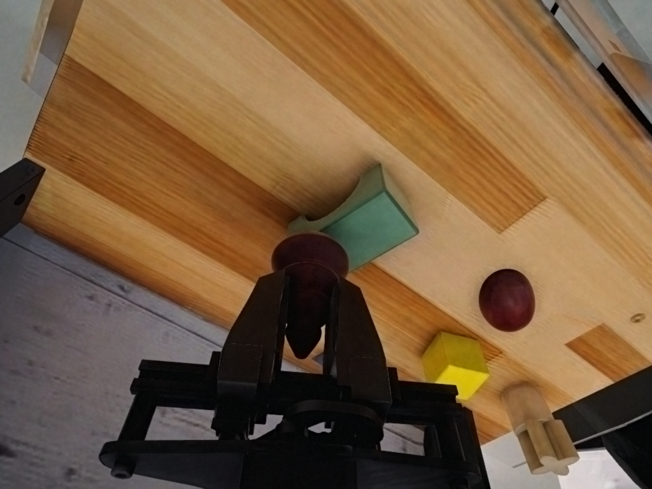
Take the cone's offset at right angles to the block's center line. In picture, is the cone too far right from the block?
No
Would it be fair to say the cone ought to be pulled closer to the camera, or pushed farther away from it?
pushed
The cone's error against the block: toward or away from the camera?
Toward
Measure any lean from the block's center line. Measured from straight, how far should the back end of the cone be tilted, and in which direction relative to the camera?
7°, toward the camera
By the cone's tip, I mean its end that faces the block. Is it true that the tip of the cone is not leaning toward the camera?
No
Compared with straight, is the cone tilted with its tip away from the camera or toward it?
It's tilted with its tip toward the camera.
